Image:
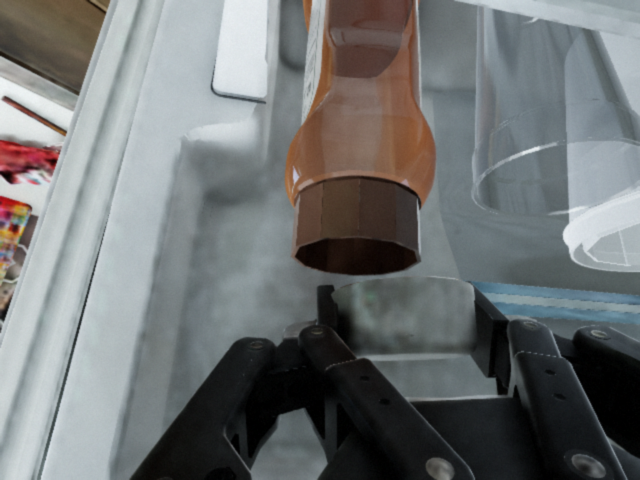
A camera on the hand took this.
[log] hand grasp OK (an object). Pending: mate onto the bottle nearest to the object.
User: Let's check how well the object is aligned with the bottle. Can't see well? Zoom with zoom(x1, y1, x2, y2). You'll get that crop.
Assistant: zoom(200, 100, 550, 450)
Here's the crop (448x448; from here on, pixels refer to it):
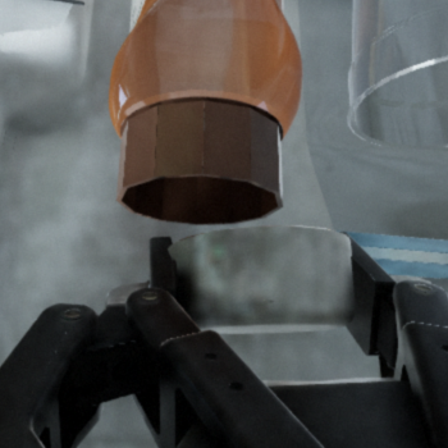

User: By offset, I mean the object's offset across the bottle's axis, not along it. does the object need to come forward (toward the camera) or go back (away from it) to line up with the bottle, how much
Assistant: forward, 15.5 mm

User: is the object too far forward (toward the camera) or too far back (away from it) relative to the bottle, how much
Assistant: too far back, 15.5 mm

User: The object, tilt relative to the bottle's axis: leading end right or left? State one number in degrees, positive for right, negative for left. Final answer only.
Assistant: -3.9
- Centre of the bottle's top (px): x=198, y=204
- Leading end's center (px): x=255, y=247
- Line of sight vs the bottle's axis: 72.9 degrees
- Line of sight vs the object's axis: 78.2 degrees
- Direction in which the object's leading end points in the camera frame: [-0.01, -0.94, 0.34]
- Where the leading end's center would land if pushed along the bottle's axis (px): x=255, y=219
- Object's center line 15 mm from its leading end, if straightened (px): x=256, y=297
